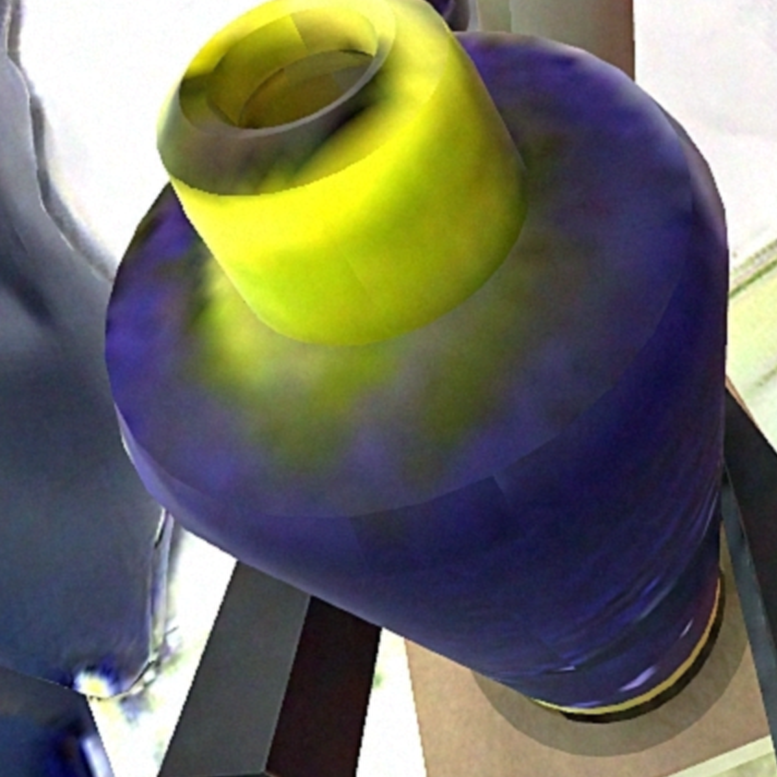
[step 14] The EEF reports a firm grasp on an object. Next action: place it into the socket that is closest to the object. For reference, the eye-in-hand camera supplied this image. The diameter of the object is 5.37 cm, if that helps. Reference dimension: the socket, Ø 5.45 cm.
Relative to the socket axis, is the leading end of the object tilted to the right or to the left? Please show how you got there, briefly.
Leading end at (587, 570)
50 mm back along its center line: (543, 491)
If it were straight, that would be at (507, 472)
The difference has a component of 35.5 px to the right
At about 6.39 px/mm, that's 35.5 / 6.39 = 5.6 mm
Its rear end leans asin(5.6 / 50) = 6° that way, so its leading end points to the left
So: Left
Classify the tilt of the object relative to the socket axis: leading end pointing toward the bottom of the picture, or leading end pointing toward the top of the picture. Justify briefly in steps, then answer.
Leading end at (587, 570)
50 mm back along its center line: (543, 491)
If it were straight, that would be at (507, 472)
The difference has a component of 22.6 px toward the bottom of the picture
At about 6.15 px/mm, that's 22.6 / 6.15 = 3.7 mm
Its rear end leans asin(3.7 / 50) = 4° that way, so its leading end points toward the top of the picture
So: Up
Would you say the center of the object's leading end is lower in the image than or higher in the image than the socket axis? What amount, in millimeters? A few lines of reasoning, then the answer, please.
Leading end at (587, 570), socket at (596, 583)
Gap along the axis ≈ 7.0 mm
Pushed straight in, it lands at (595, 580)
Its miss has a component of 3.3 px toward the top of the picture
Scale that way ≈ 4.58 px/mm
Offset = 3.3 / 4.58 = 0.7 mm
So: Higher, 0.7 mm
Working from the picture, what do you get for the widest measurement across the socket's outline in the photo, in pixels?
257 px
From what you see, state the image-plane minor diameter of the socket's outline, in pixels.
242 px
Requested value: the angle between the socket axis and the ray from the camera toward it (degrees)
21°
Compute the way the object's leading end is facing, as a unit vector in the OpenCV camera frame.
[0.19, 0.49, 0.85]
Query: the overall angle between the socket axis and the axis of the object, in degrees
8°
